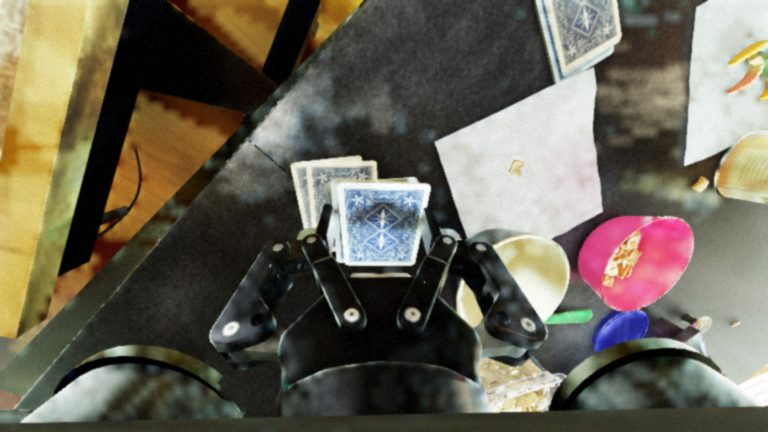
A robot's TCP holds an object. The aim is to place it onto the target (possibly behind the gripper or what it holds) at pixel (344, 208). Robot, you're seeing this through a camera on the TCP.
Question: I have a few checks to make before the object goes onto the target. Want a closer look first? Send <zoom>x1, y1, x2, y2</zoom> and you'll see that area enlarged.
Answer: <zoom>270, 130, 500, 360</zoom>
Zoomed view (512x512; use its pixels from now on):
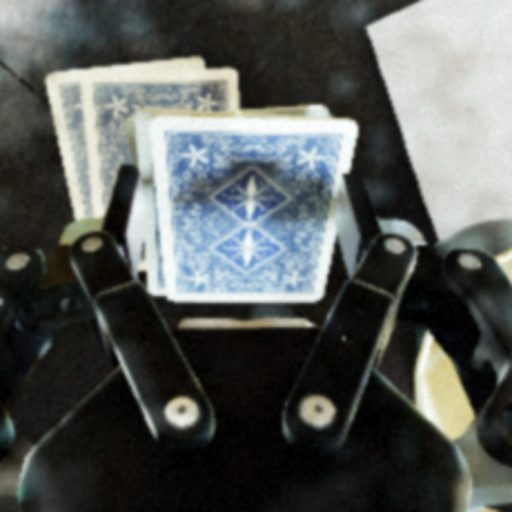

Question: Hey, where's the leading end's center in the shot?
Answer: x=237, y=214

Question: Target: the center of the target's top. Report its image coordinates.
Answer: x=166, y=174

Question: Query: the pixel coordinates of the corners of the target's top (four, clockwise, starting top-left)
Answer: x=78, y=70, x=239, y=67, x=240, y=263, x=98, y=274

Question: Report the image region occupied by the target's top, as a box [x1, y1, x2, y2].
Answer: [78, 67, 240, 274]

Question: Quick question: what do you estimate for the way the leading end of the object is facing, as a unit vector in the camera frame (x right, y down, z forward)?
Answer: [-0.02, -0.66, 0.75]

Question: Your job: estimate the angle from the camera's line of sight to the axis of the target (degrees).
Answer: 17

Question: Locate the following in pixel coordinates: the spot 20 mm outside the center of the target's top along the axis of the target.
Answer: x=167, y=189

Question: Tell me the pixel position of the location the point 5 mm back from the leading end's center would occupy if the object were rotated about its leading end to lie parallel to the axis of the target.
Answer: x=239, y=219

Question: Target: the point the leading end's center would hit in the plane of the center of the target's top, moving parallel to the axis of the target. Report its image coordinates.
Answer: x=221, y=177

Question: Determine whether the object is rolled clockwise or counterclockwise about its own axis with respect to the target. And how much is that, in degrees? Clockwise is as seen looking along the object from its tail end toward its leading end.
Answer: 1 degree counterclockwise

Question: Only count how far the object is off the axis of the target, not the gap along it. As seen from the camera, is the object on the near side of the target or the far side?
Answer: far

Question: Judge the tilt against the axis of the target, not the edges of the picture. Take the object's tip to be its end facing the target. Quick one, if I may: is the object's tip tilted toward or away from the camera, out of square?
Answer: Toward

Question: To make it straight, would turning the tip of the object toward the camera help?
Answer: No

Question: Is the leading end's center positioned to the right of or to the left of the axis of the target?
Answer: Right

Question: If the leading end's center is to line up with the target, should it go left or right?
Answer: Left

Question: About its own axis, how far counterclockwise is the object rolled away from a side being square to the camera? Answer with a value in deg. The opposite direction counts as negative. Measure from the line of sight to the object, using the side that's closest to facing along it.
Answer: 0

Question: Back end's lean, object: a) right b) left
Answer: b

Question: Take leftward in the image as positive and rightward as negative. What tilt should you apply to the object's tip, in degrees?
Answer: 12°
